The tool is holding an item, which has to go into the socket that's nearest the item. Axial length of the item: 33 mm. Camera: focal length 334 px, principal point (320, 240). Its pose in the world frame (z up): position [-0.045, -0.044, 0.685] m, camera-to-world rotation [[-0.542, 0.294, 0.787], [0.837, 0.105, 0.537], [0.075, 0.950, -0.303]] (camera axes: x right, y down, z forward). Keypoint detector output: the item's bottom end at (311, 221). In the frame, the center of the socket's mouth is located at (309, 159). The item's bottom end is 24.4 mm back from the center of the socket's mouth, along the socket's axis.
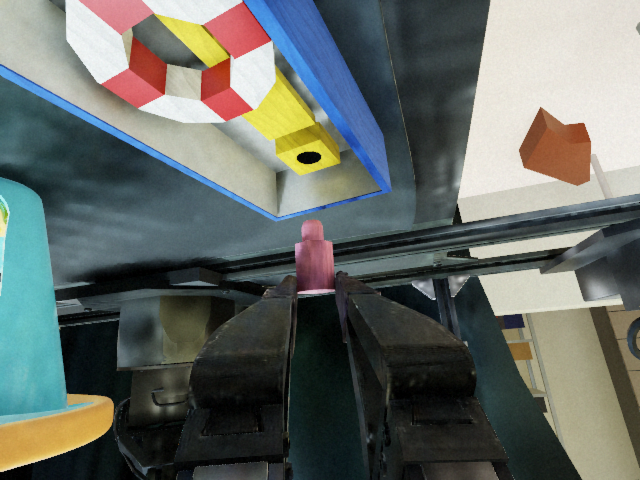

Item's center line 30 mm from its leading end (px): (315, 285)
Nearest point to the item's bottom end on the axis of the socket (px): (312, 209)
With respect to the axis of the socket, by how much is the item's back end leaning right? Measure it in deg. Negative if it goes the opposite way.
0
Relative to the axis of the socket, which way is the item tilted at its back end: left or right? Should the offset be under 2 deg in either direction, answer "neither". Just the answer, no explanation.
neither
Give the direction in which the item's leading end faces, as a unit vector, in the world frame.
[-0.06, -0.03, -1.00]
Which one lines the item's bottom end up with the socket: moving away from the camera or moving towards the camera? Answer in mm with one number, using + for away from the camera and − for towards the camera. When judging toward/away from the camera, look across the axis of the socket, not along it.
-15.1
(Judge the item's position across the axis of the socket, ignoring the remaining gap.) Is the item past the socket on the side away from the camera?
Yes
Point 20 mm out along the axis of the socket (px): (312, 199)
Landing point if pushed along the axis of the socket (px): (308, 175)
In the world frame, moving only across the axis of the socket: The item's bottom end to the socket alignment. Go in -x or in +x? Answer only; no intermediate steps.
-x
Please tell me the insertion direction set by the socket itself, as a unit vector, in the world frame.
[0.00, 0.00, -1.00]
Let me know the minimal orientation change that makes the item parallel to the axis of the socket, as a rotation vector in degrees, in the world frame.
[2, -3, 0]
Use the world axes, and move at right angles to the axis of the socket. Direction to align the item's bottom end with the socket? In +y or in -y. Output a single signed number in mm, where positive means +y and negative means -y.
-7.5
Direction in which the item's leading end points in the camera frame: [-0.07, -0.97, 0.25]
